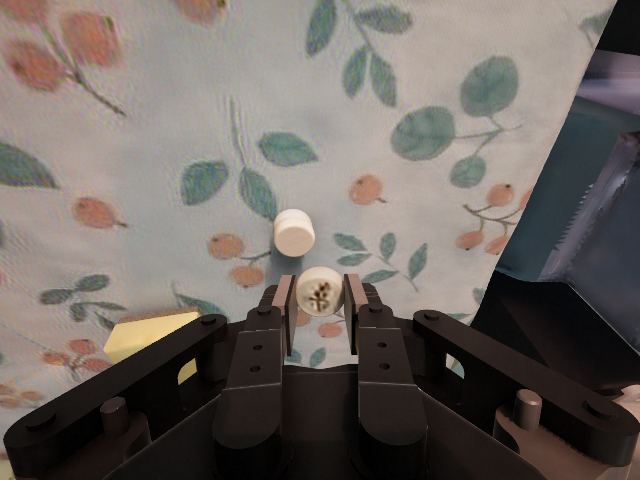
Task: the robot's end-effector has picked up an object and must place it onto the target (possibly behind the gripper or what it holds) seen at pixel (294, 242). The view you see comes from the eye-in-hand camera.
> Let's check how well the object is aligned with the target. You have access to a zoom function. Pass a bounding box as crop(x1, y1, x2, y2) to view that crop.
crop(240, 190, 380, 330)
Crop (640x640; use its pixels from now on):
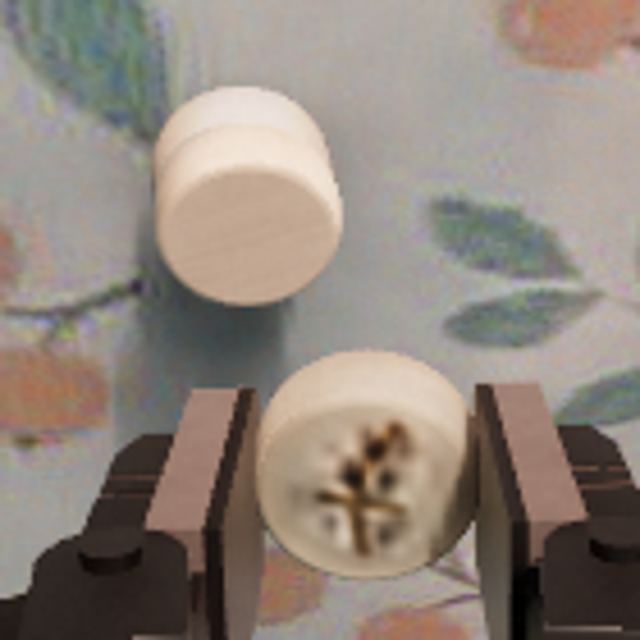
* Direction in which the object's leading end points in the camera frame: [0.01, -0.42, 0.91]
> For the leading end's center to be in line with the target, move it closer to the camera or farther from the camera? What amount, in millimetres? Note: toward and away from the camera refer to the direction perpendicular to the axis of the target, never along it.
Closer, 0.7 mm
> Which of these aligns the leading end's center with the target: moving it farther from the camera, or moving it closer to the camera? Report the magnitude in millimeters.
Closer, 0.7 mm
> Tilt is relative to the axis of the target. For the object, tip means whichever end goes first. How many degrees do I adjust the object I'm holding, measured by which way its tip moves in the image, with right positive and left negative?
-5°
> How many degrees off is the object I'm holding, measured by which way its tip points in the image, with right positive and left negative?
5°
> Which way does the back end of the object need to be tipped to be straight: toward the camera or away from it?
The back end needs to be tipped away from the camera.
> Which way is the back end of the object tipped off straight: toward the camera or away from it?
The back end is tipped toward the camera.
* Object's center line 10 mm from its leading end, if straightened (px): (376, 508)
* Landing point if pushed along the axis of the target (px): (340, 235)
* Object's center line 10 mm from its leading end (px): (367, 493)
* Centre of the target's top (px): (248, 239)
